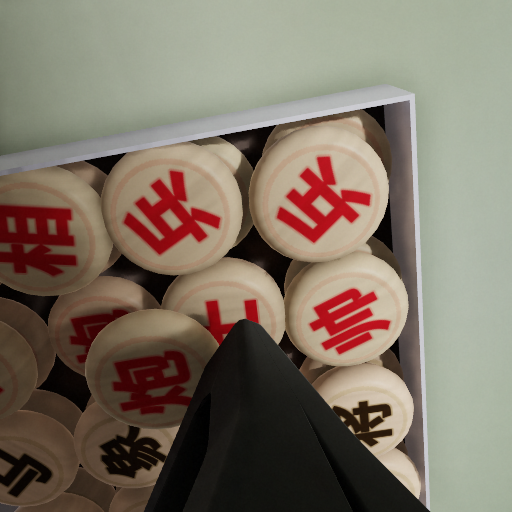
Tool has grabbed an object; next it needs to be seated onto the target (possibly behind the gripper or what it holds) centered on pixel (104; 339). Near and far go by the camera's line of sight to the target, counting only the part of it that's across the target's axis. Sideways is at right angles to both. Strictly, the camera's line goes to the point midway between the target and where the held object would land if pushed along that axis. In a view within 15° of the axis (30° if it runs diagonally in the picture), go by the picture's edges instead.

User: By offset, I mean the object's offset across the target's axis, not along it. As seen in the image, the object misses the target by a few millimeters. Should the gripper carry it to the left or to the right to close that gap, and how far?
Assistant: To the left, 11.9 mm
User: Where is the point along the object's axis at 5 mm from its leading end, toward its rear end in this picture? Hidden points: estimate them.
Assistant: (155, 373)
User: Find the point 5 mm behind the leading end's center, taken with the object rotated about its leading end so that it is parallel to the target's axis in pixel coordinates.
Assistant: (155, 373)
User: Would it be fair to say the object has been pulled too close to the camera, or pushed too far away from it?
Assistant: pulled
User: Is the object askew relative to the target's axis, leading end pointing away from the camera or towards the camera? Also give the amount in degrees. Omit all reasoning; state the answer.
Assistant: 1 degree towards
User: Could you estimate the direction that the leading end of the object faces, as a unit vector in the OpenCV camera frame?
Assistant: [-0.07, -0.44, 0.89]
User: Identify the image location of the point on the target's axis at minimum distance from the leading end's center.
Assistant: (92, 369)
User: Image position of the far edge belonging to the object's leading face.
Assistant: (142, 403)
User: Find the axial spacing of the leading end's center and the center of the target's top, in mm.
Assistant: 10.9
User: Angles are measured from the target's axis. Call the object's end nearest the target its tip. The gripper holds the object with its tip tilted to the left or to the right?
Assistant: The tip is tilted to the left.
